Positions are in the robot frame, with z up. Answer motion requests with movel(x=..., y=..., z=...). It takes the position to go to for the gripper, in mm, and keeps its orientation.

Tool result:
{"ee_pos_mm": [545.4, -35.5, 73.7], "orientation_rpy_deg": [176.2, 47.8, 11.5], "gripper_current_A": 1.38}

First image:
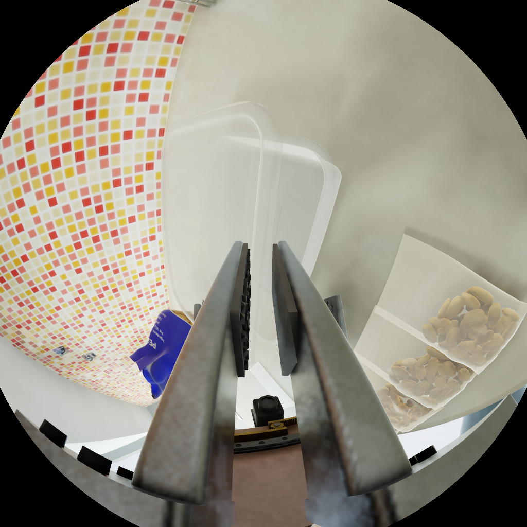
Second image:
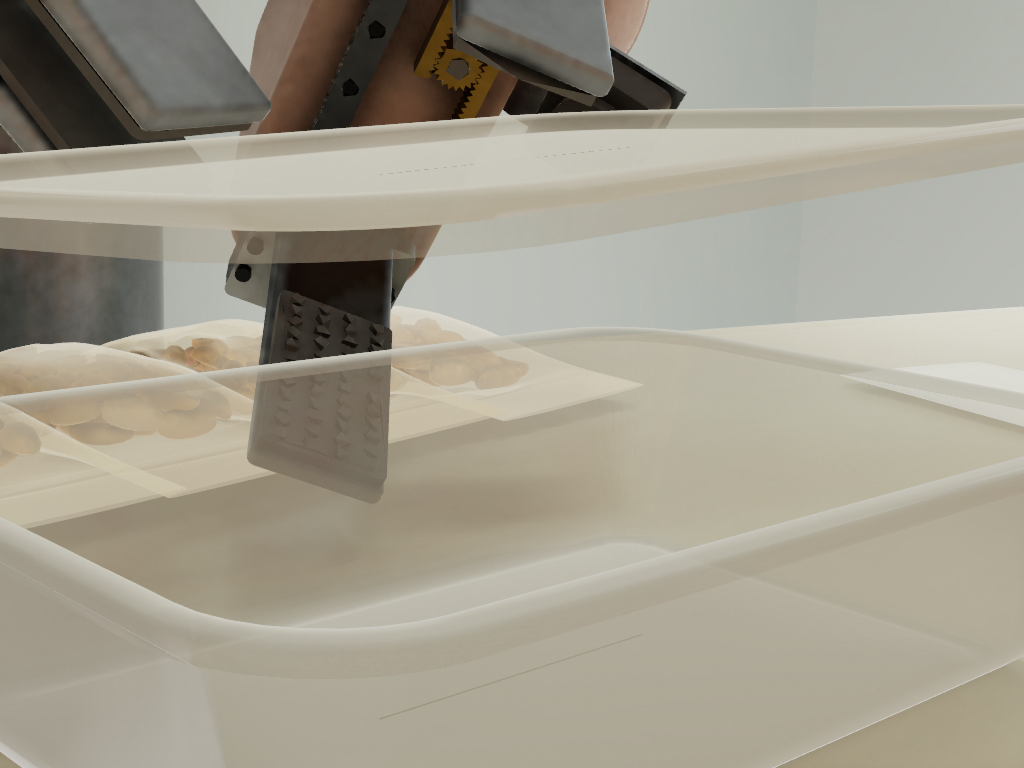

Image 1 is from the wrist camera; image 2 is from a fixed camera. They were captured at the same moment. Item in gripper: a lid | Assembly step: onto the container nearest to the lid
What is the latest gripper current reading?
1.38 A
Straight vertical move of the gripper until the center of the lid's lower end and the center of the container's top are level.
movel(x=545.4, y=-35.5, z=37.7)
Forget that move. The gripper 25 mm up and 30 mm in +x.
movel(x=575.4, y=-35.5, z=98.7)
